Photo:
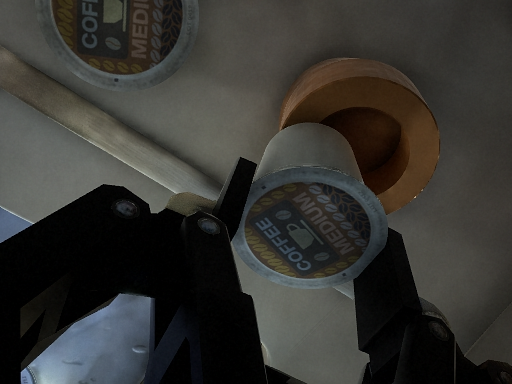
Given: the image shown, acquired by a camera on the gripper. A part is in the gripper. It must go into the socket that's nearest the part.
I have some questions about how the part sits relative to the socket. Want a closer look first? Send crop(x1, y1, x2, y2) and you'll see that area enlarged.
crop(190, 20, 480, 310)
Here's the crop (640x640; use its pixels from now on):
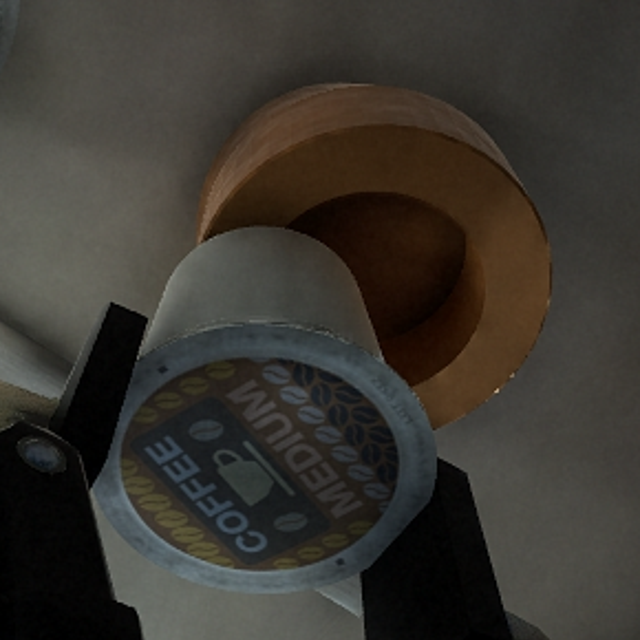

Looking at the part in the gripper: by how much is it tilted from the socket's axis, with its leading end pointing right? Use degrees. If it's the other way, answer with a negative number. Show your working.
Leading end at (260, 314)
30 mm back along its center line: (259, 411)
If it were straight, that would be at (257, 402)
The difference has a component of 1.1 px right
At about 6.37 px/mm, that's 1.1 / 6.37 = 0.2 mm
Its tail end leans asin(0.2 / 30) = 0° that way
Final answer: 0

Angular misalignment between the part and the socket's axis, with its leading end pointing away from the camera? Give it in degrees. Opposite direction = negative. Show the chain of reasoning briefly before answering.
Leading end at (260, 314)
30 mm back along its center line: (259, 411)
If it were straight, that would be at (257, 402)
The difference has a component of 10.1 px away from the camera
At about 5.36 px/mm, that's 10.1 / 5.36 = 1.9 mm
Its tail end leans asin(1.9 / 30) = 4° that way, so its leading end points toward the camera
Final answer: -4
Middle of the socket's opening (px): (366, 300)
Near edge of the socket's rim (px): (363, 191)
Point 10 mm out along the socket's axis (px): (371, 326)
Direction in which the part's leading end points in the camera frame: [0.11, -0.57, 0.82]
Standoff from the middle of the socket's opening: 1.3 mm
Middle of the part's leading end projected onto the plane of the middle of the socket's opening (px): (260, 311)
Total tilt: 4°
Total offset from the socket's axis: 19.2 mm
